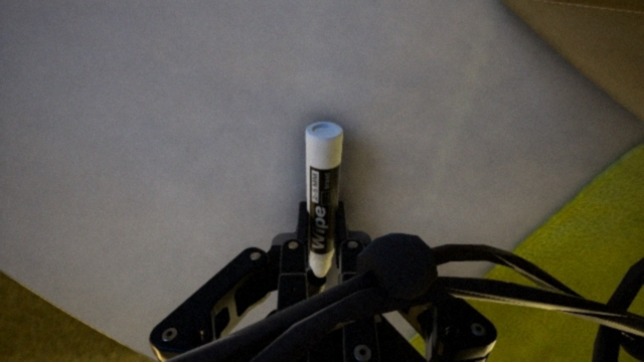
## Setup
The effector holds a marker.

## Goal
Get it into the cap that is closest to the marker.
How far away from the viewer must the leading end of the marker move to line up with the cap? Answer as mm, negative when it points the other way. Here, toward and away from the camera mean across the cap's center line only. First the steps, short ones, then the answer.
Leading end at [320, 272], cap at [316, 277]
Gap along the axis ≈ 3.1 mm
Pushed straight in, it lands at [318, 275]
Its miss has a component of 2.9 px away from the viewer
Scale that way ≈ 1.05 px/mm
Offset = 2.9 / 1.05 = 2.8 mm
Answer: -2.8

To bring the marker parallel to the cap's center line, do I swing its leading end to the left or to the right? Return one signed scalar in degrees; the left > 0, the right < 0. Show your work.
Leading end at [320, 272]
50 mm back along its center line: [321, 219]
If it were straight, that would be at [344, 217]
The difference has a component of 19.2 px to the left
At about 1.65 px/mm, that's 19.2 / 1.65 = 11.6 mm
Its tail end leans asin(11.6 / 50) = 13° that way, so its leading end points to the right
Answer: +13

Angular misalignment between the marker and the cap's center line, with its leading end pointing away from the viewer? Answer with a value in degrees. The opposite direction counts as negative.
+10
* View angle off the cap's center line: 45°
